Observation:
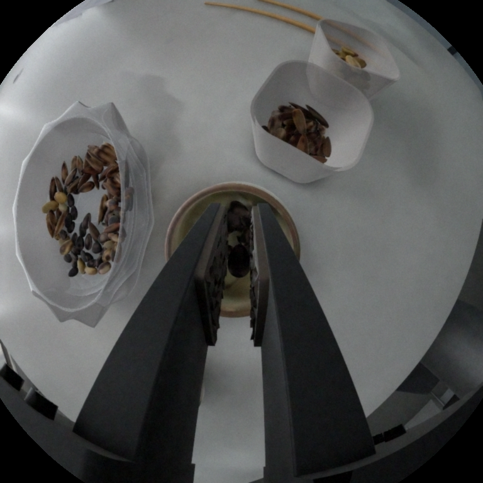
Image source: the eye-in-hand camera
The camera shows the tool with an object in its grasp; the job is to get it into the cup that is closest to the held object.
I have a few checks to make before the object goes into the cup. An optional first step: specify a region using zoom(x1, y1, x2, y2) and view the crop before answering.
zoom(130, 110, 360, 340)
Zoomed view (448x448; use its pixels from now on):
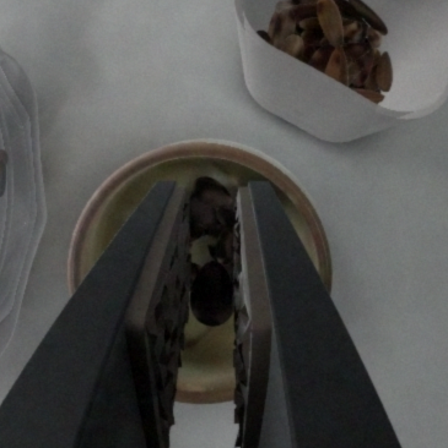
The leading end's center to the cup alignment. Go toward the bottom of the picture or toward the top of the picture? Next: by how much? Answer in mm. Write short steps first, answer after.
Leading end at (213, 293), cup at (195, 280)
Gap along the axis ≈ 3.6 mm
Pushed straight in, it lands at (213, 290)
Its miss has a component of 9.4 px toward the bottom of the picture
Scale that way ≈ 4.18 px/mm
Offset = 9.4 / 4.18 = 2.2 mm
Answer: Up, 2.2 mm
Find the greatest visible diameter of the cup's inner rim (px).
248 px
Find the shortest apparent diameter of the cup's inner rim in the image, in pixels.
243 px
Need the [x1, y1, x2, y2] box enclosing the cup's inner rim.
[75, 152, 323, 397]
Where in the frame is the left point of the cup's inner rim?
(75, 279)
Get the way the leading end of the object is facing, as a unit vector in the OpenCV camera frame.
[-0.05, 0.07, 1.00]
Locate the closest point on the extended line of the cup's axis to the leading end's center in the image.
(194, 283)
